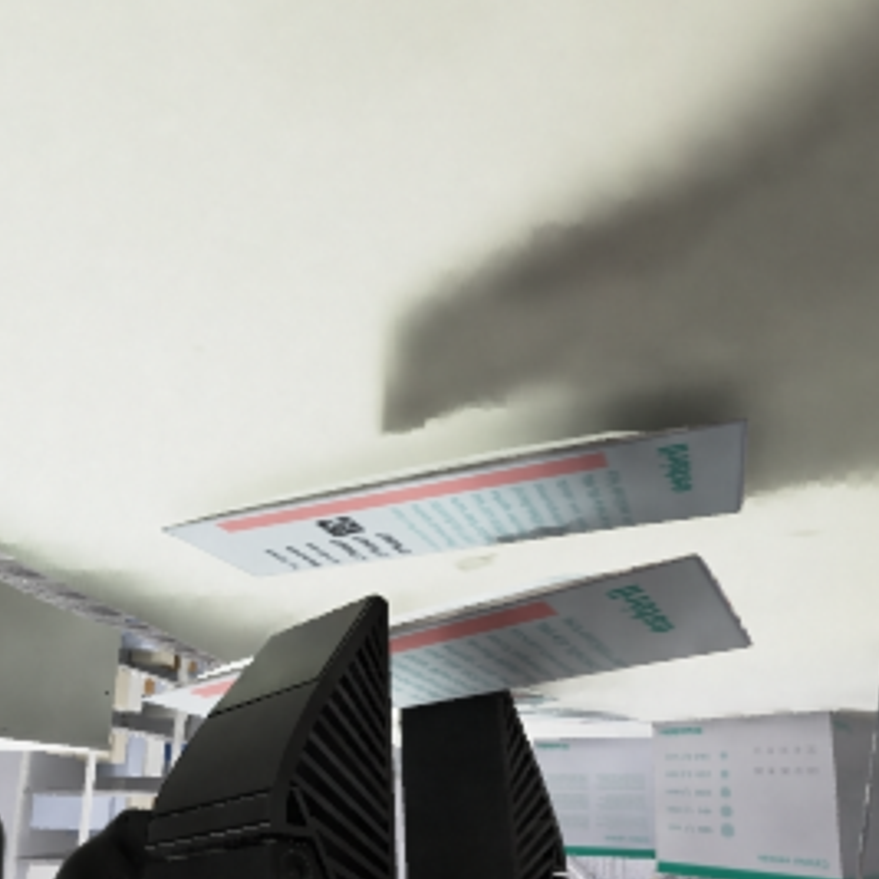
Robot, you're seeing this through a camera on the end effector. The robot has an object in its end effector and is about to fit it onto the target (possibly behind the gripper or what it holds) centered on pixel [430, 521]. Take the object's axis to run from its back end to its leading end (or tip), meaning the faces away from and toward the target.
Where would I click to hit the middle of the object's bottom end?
(399, 640)
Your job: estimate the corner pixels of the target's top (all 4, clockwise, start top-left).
(155, 529), (751, 416), (743, 513), (256, 578)
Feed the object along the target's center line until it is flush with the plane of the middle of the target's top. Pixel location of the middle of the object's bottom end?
(404, 510)
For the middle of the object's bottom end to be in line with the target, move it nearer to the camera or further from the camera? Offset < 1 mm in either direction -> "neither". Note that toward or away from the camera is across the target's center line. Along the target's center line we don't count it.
further
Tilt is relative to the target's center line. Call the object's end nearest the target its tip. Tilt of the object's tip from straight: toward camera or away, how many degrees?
Away, 9°
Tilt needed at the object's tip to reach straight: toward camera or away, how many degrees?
Toward, 9°
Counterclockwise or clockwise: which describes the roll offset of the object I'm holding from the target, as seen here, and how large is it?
Counterclockwise, 11°.
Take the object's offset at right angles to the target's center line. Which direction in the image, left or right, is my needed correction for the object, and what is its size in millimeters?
Right, 5.8 mm
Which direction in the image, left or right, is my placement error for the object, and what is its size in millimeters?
Left, 5.8 mm
